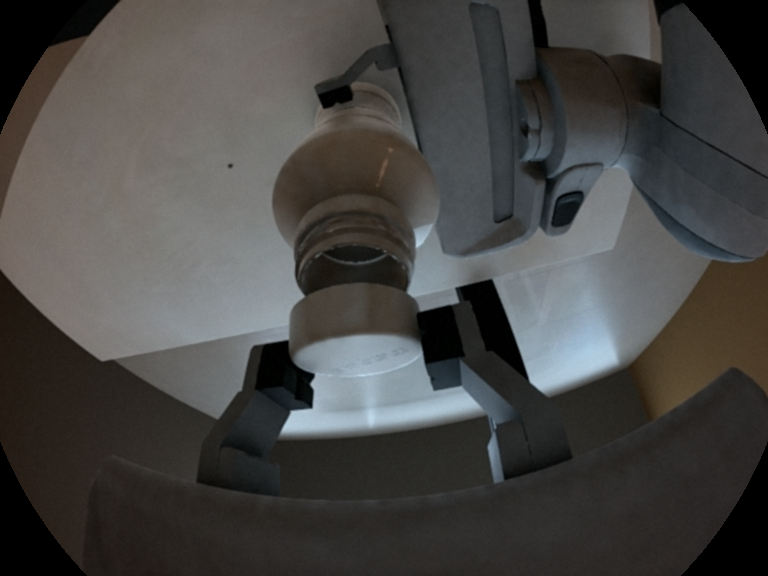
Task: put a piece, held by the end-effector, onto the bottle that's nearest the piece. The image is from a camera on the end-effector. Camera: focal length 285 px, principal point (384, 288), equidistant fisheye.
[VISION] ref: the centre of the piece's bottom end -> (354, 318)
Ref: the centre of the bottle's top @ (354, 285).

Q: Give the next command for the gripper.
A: Swing the piece's rear end 3 degrees left and 9 degrees toward the camera, pivoting on its leading end. Shift the piece 7.6 mm toward the camera. Then push it straight on.
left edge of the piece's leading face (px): (290, 321)
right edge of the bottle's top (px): (411, 285)
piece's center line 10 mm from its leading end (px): (357, 349)
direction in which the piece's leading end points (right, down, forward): [-0.12, -0.84, 0.53]
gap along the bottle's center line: 6.1 mm
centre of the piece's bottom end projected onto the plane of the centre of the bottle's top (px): (354, 302)
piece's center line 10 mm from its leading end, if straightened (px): (355, 347)
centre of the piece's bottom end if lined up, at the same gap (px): (355, 302)
